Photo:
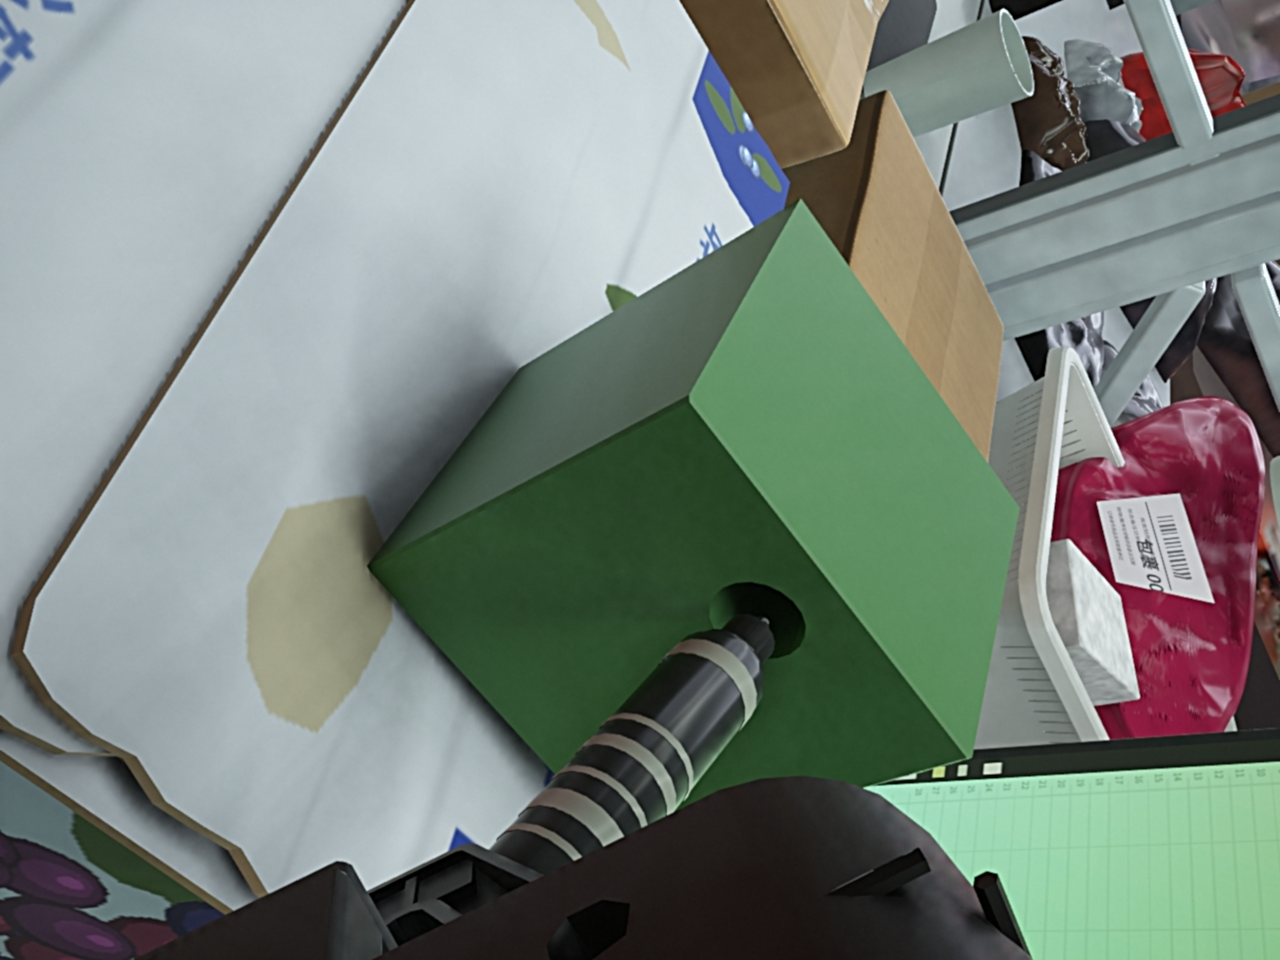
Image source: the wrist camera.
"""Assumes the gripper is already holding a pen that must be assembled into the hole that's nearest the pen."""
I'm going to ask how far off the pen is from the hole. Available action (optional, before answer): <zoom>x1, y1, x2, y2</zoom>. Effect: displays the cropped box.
<zoom>500, 570, 890, 960</zoom>
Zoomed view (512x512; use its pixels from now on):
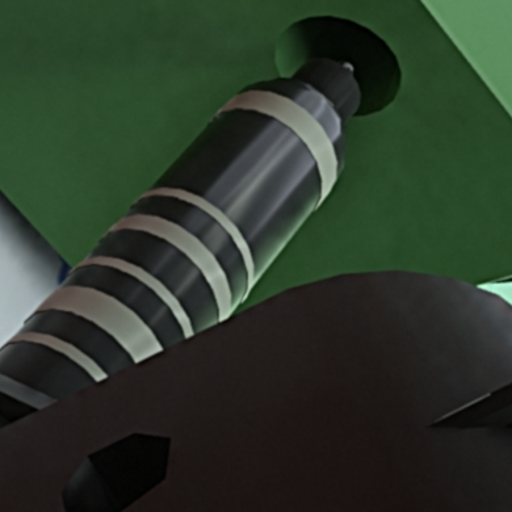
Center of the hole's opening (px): [337, 67]
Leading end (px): [347, 65]
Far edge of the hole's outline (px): [320, 110]
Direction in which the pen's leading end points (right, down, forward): [0.51, -0.44, 0.74]
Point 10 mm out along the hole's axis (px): [311, 132]
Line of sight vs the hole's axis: 44 deg
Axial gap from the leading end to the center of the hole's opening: 1.9 mm
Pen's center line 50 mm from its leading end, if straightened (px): [188, 471]
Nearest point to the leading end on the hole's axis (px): [332, 79]
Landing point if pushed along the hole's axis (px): [352, 53]
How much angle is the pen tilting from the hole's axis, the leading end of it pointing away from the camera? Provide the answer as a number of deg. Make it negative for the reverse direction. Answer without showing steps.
2
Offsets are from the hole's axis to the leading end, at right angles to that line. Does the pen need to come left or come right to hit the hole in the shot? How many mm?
Left, 0.9 mm
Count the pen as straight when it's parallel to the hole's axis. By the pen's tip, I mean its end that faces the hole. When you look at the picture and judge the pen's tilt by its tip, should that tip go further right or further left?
The tip should go further left.
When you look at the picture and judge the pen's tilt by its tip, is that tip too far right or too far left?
The tip is too far right.
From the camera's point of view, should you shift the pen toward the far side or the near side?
The far side
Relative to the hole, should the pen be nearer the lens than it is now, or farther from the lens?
Farther
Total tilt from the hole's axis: 13 deg
